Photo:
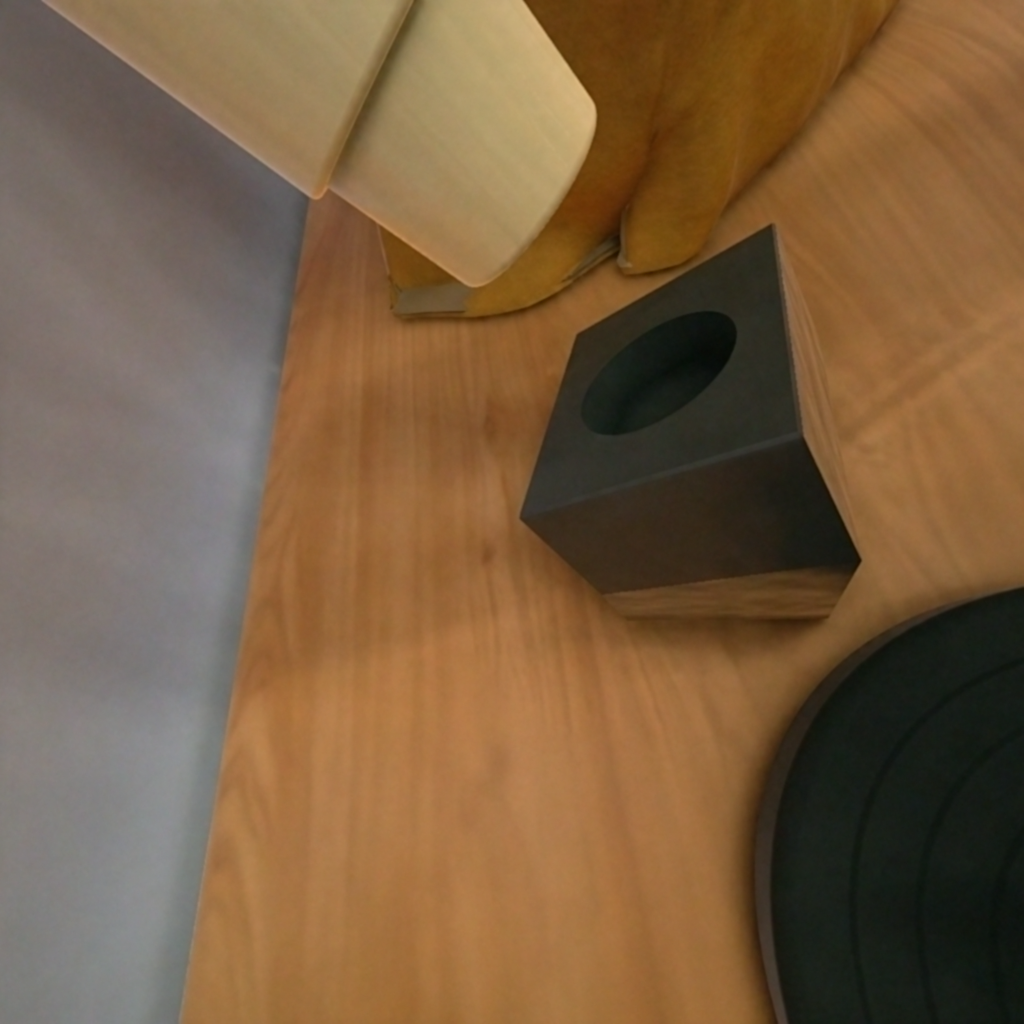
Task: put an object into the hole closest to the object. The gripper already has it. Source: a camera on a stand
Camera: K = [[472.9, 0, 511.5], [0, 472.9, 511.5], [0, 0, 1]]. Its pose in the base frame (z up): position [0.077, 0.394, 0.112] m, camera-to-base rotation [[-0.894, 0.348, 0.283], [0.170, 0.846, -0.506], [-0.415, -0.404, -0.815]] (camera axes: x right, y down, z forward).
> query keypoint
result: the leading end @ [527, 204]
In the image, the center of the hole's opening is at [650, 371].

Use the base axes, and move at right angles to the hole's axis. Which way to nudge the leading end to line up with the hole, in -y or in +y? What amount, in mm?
-y, 2 mm

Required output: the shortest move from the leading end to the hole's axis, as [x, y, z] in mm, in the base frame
[-1.4, -1.6, -0.2]

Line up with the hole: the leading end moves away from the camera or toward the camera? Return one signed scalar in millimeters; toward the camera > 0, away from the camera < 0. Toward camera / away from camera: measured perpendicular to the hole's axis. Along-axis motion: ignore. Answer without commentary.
-2

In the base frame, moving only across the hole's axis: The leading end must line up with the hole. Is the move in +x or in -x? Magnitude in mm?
-x, 1 mm

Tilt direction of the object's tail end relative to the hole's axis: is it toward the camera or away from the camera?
Toward

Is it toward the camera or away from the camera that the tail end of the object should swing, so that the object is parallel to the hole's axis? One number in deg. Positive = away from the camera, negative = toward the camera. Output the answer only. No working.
7

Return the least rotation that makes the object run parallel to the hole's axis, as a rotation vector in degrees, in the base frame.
[7, -10, -5]

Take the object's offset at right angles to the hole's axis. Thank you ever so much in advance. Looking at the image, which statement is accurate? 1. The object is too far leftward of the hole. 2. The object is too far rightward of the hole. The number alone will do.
1

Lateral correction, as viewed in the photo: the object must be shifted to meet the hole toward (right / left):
Right

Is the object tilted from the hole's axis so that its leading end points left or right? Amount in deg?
Right, 11°
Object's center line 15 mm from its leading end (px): [429, 108]
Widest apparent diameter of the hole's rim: 181 px
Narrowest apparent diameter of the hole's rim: 82 px
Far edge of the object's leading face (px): [513, 186]
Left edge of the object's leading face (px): [469, 284]
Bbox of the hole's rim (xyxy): [581, 311, 736, 435]
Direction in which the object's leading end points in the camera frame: [0.76, 0.39, 0.53]
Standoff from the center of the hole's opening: 32 mm
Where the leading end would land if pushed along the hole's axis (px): [645, 381]
